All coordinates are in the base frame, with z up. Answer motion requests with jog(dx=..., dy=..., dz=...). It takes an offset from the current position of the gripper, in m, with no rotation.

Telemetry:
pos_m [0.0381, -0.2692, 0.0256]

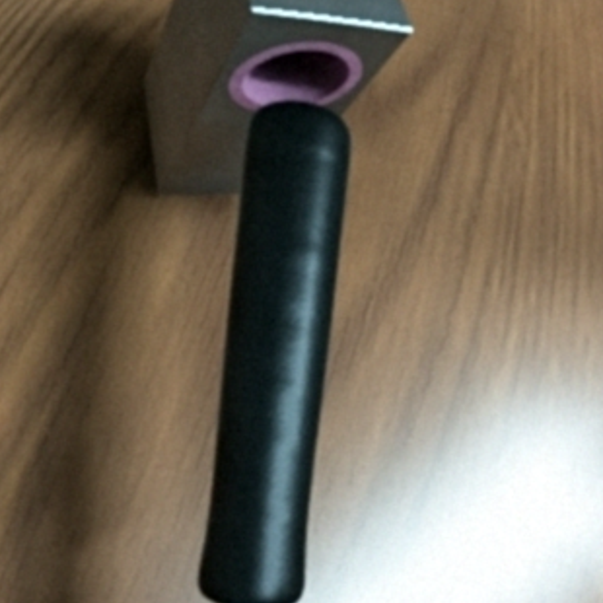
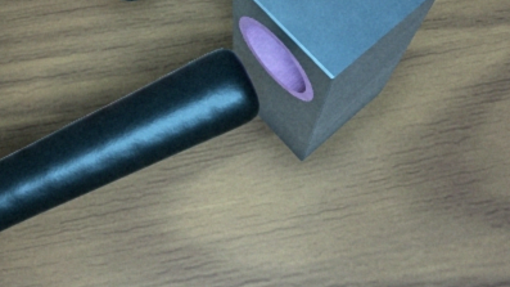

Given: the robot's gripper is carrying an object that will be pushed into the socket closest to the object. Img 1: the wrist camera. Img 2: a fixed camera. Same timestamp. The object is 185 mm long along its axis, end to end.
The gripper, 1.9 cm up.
jog(dx=0.0000, dy=0.0000, dz=0.0190)
